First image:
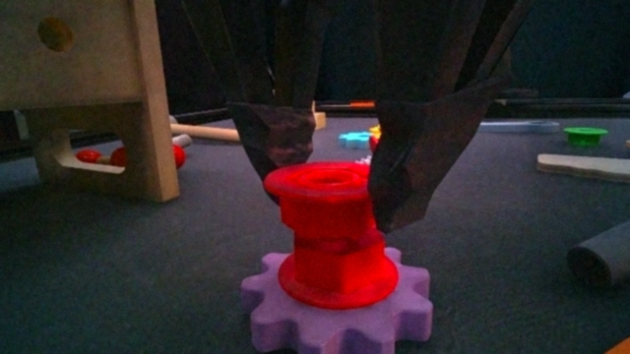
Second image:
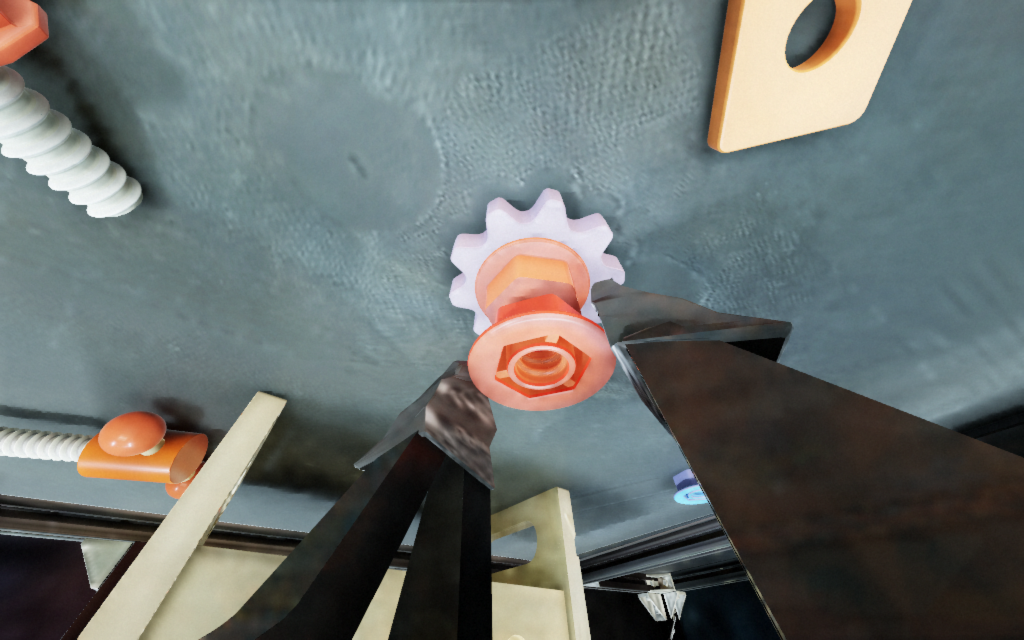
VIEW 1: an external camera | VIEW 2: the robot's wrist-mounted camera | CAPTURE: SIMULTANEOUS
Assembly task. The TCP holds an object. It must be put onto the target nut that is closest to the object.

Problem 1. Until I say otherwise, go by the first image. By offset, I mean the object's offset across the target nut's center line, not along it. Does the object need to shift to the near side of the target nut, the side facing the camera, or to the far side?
far
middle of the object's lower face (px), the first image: [330, 219]
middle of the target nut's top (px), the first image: [337, 232]
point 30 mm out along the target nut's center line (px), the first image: [336, 126]
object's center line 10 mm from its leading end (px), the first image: [329, 185]
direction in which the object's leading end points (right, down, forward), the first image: [0.02, 0.97, 0.25]
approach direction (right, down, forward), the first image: [0.03, 0.96, 0.26]
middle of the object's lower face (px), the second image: [537, 333]
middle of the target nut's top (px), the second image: [534, 316]
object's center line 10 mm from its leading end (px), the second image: [540, 362]
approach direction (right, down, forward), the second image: [-0.01, -0.66, 0.75]
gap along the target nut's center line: 4.4 mm
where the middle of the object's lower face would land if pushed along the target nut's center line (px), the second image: [536, 322]
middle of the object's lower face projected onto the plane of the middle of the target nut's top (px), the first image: [330, 234]
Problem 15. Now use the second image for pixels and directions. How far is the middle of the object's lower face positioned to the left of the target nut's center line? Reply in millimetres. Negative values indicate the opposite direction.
-0.3
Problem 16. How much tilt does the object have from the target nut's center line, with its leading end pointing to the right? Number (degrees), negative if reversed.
0
